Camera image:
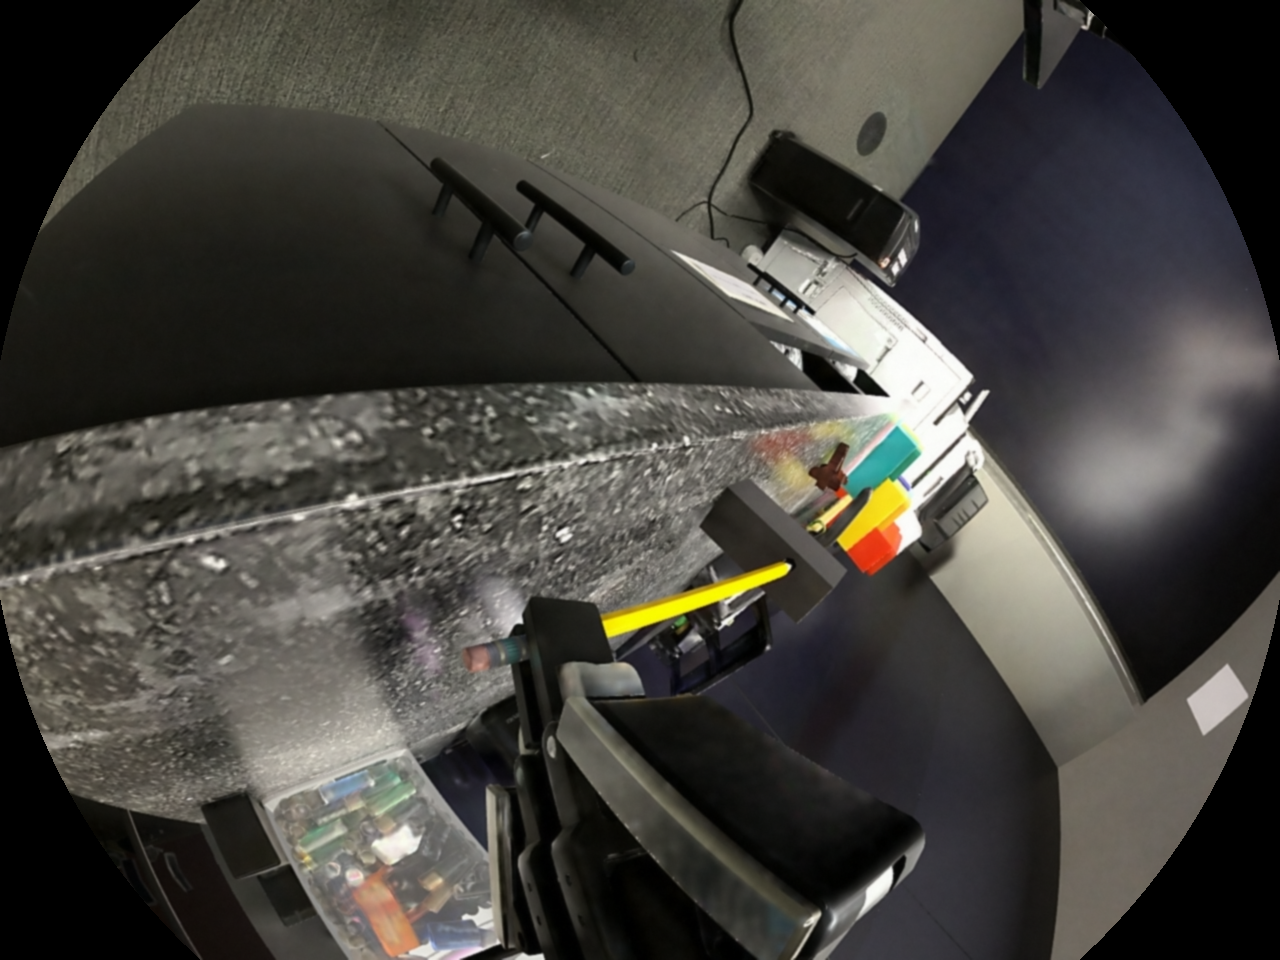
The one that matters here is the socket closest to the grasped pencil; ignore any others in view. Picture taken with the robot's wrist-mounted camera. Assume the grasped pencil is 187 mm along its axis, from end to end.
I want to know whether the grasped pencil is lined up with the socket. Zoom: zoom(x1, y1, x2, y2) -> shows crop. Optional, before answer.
zoom(730, 530, 830, 630)
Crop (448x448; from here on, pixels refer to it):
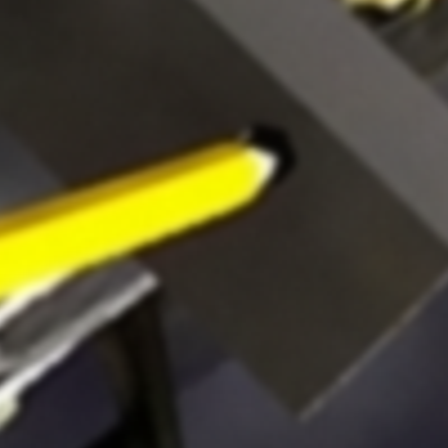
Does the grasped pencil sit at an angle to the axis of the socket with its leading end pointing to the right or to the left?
Right
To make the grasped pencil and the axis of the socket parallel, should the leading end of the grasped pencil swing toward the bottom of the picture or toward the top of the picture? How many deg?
9 degrees up
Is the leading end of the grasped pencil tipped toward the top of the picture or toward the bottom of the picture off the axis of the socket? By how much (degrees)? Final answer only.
9 degrees down
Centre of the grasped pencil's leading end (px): (270, 160)
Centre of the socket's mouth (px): (266, 153)
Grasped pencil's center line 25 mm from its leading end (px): (181, 193)
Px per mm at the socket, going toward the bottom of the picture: 7.3
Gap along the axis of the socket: 4.2 mm
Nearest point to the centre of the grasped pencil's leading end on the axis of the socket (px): (254, 164)
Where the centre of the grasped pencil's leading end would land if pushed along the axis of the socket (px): (282, 149)
